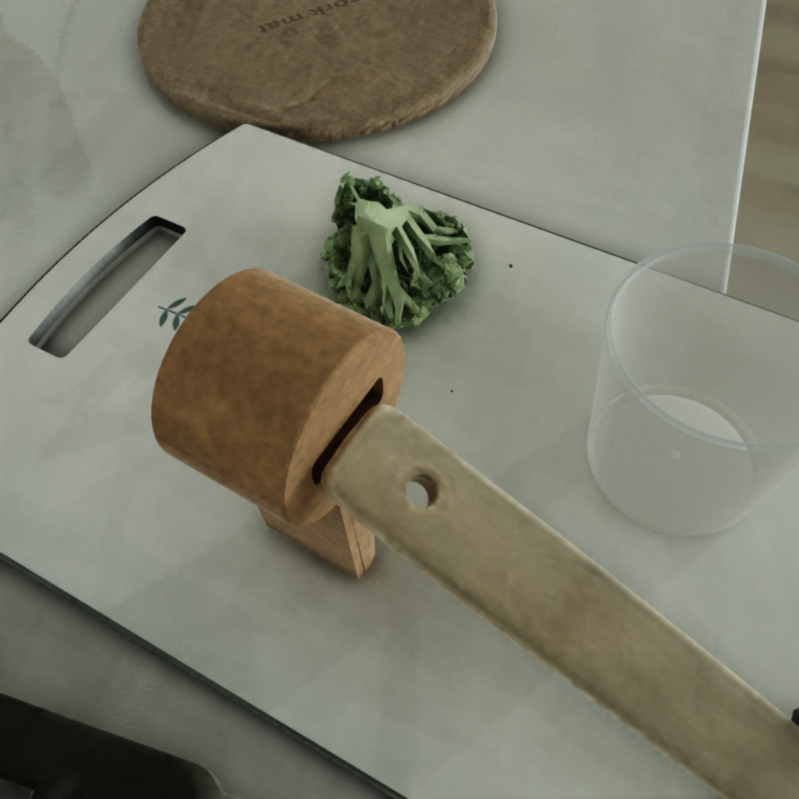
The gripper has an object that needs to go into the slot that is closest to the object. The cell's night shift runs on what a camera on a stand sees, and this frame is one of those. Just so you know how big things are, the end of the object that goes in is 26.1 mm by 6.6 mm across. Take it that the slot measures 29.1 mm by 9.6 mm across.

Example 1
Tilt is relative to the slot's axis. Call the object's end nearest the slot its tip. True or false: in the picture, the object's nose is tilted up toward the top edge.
True

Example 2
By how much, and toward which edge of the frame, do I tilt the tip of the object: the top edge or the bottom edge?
10° toward the bottom edge

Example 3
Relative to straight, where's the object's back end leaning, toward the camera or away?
It's leaning away from the camera.

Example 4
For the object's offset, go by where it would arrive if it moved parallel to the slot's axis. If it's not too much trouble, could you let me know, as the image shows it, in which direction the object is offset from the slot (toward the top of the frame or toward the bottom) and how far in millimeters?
Toward the bottom of the frame, 2 mm

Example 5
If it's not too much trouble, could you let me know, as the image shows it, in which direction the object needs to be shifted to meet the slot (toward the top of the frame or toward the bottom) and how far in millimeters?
Toward the top of the frame, 2 mm

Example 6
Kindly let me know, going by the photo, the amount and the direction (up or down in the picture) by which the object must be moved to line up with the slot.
Up, 2 mm

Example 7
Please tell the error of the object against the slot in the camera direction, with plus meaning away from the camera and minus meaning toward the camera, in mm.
-6 mm
